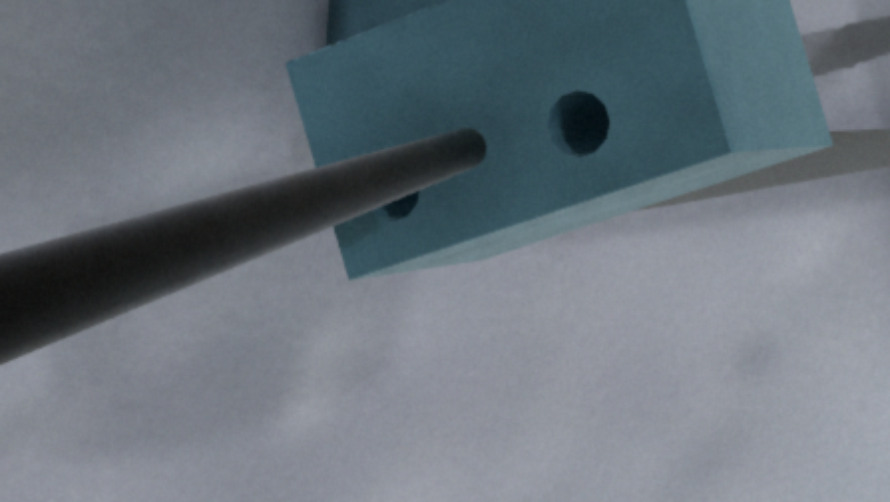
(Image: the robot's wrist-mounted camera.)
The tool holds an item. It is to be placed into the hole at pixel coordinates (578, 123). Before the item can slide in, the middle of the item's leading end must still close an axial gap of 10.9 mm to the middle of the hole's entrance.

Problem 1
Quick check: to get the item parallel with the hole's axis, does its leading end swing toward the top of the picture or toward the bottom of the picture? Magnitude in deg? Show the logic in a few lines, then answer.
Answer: Leading end at (468, 147)
50 mm back along its center line: (329, 195)
If it were straight, that would be at (248, 158)
The difference has a component of 39.6 px toward the bottom of the picture
At about 11.06 px/mm, that's 39.6 / 11.06 = 3.6 mm
Its rear end leans asin(3.6 / 50) = 4° that way, so its leading end points toward the top of the picture
Final answer: down, 4 degrees
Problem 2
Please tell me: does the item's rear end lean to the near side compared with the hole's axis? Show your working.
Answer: Leading end at (468, 147)
50 mm back along its center line: (329, 195)
If it were straight, that would be at (248, 158)
The difference has a component of 75.9 px to the near side
At about 9.73 px/mm, that's 75.9 / 9.73 = 7.8 mm
Its rear end leans asin(7.8 / 50) = 9° that way, so its leading end points to the far side
Final answer: yes
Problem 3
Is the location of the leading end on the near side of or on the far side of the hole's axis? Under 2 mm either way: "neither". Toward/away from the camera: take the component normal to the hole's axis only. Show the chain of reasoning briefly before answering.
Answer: Leading end at (468, 147), hole at (578, 123)
Gap along the axis ≈ 10.9 mm
Pushed straight in, it lands at (507, 145)
Its miss has a component of 71.9 px to the far side
Scale that way ≈ 8.3 px/mm
Offset = 71.9 / 8.3 = 8.7 mm
Final answer: far side
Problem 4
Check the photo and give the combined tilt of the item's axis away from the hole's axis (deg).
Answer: 10 degrees
